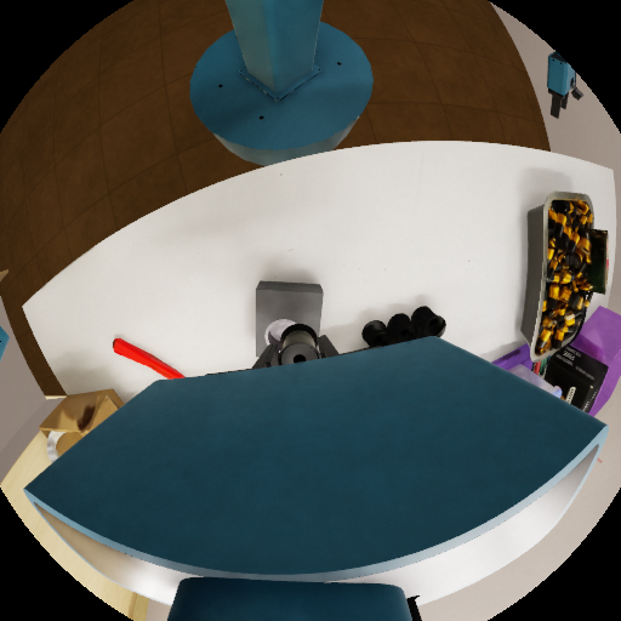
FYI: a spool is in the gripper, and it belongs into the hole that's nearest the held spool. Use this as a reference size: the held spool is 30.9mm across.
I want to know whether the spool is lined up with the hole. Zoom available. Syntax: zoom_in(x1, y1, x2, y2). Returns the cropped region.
zoom_in(240, 260, 370, 390)
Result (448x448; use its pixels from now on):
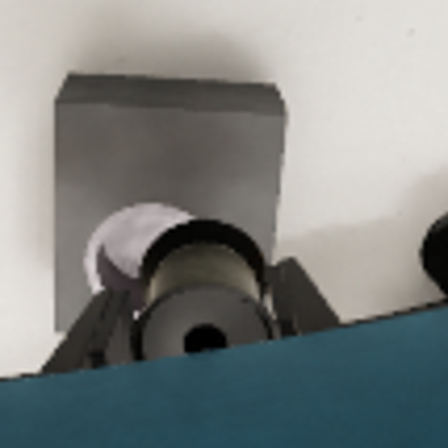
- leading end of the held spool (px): x=203, y=278
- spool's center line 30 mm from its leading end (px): x=204, y=341
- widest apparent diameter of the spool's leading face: 129 px
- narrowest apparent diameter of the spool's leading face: 114 px
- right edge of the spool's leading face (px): x=267, y=279
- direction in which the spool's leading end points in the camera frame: [-0.05, -0.33, 0.94]
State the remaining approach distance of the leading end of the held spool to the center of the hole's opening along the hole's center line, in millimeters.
Hard to tell from this far: probably 25 to 49 mm. A closer look would settle it.
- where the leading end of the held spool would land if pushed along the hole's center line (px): x=200, y=225
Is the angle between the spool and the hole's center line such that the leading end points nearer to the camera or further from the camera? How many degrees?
further, 1°
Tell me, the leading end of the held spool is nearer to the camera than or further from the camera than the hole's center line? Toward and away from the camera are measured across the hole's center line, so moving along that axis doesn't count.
nearer
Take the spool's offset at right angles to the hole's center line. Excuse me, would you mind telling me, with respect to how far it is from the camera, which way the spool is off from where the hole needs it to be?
Too near the camera
